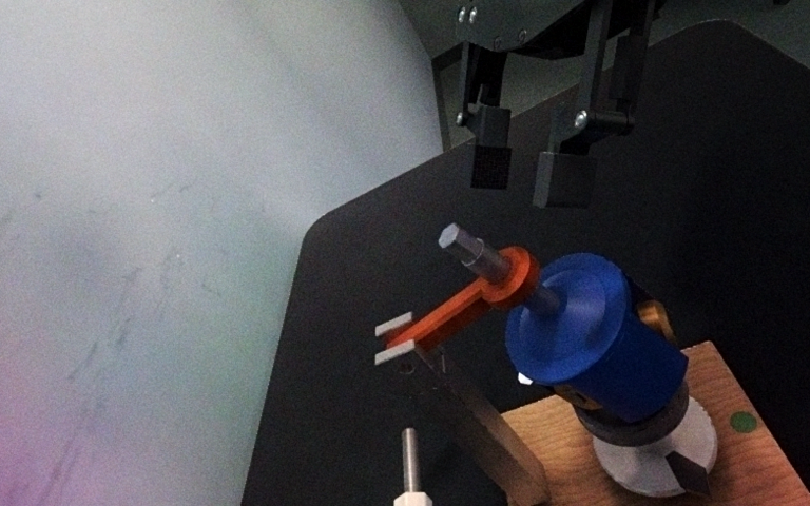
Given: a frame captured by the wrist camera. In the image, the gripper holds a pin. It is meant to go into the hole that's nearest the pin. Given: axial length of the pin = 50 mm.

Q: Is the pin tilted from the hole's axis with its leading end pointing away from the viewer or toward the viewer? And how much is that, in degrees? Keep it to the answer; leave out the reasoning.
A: 0.7° toward
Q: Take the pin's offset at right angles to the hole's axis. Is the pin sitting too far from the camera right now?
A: Yes
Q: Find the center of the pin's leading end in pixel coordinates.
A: [409, 430]
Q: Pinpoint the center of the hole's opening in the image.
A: [406, 368]
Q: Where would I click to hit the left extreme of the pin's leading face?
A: [402, 430]
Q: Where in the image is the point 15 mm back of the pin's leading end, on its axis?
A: [411, 465]
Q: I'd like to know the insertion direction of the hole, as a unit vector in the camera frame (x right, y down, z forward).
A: [-0.03, -0.64, 0.77]
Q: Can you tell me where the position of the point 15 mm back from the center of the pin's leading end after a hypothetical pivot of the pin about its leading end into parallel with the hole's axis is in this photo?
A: [410, 465]
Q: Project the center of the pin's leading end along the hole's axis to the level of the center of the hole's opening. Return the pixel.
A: [407, 379]
